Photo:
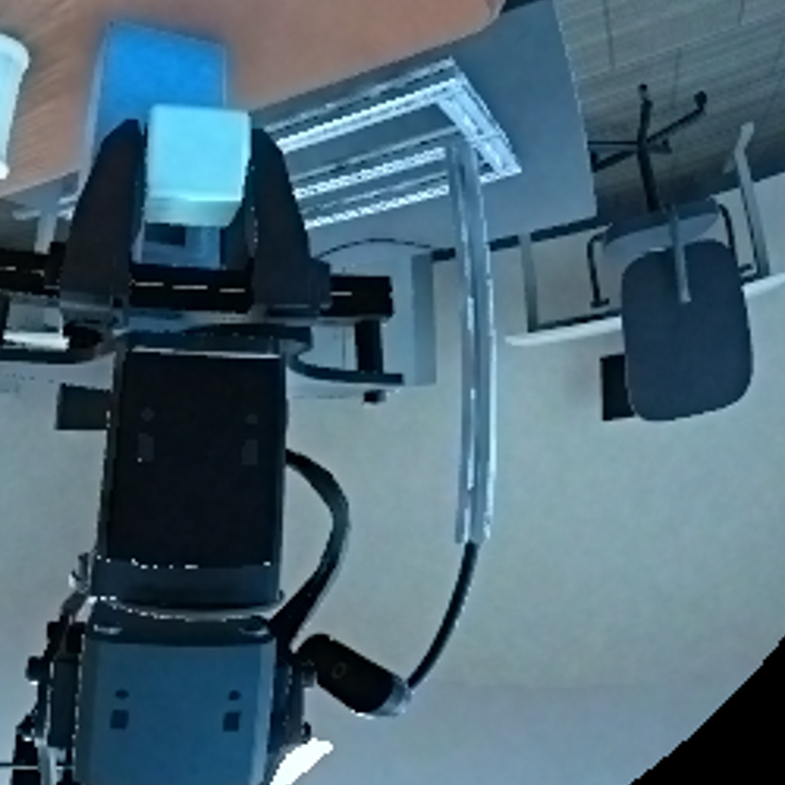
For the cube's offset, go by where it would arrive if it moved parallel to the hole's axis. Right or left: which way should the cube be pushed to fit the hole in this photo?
It should be pushed to the left.
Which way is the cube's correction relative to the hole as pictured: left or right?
Left
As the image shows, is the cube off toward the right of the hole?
Yes
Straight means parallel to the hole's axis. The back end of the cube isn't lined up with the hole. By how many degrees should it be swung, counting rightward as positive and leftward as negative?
+14°
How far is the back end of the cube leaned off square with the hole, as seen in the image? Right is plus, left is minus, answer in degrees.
-14°
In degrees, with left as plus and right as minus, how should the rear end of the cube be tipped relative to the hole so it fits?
-14°
